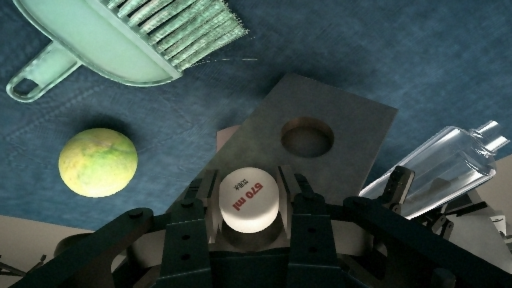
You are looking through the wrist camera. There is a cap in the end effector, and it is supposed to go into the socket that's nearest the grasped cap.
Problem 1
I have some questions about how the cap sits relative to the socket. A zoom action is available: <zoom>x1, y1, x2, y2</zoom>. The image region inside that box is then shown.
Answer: <zoom>180, 138, 330, 288</zoom>
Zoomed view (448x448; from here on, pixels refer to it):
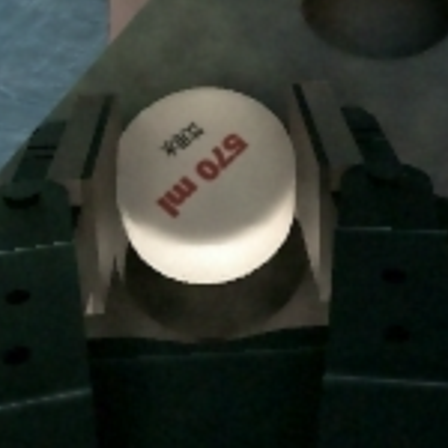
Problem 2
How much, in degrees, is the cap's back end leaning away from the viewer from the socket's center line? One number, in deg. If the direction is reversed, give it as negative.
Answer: 0
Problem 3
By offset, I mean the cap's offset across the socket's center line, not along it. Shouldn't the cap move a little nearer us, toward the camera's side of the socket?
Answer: Yes
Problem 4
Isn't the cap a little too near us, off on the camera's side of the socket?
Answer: No
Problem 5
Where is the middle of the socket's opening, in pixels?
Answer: [213, 239]
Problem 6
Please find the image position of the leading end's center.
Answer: [208, 204]
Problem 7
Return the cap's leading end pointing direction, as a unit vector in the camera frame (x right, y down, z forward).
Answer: [0.05, 0.61, 0.79]
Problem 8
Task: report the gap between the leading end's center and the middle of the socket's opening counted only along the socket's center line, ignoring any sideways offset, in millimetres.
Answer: 3
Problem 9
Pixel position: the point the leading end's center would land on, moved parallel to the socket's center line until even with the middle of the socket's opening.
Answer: [209, 210]
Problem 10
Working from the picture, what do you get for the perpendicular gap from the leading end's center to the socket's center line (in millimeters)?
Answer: 6
